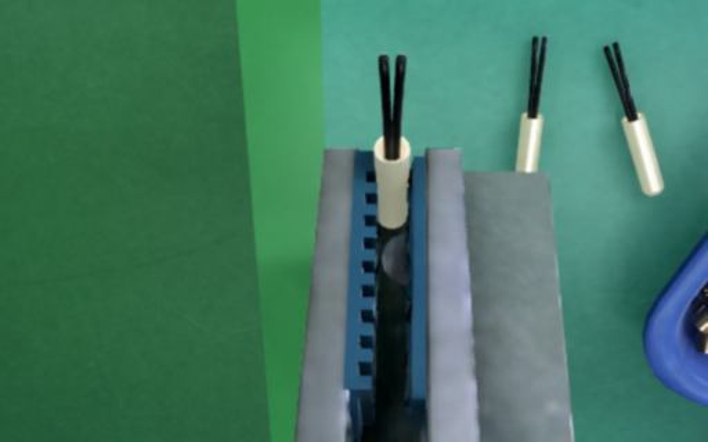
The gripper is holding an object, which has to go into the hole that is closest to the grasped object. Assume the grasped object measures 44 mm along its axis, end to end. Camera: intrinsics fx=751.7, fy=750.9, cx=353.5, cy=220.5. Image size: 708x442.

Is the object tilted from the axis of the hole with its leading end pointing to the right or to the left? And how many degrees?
Right, 1°

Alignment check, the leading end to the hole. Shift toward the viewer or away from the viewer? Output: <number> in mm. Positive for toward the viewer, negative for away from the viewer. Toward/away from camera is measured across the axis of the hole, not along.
2.0

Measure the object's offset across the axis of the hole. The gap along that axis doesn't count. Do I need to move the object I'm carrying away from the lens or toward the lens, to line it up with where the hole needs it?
I need to move it toward the lens.

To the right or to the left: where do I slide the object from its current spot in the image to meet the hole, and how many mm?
To the right, 3.8 mm

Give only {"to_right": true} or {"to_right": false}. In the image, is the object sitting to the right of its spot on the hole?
{"to_right": false}

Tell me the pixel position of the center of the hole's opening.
(409,258)

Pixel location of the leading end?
(391,218)

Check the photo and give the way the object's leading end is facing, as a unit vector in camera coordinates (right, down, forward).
[0.04, 0.49, 0.87]

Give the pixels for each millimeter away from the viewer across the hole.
4.5

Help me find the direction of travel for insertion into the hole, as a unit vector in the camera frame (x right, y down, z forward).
[0.03, 0.48, 0.88]

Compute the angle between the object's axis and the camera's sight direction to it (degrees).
29°

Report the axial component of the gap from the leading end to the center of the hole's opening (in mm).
12.7 mm

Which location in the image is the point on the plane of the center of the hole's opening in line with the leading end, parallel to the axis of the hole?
(391,248)
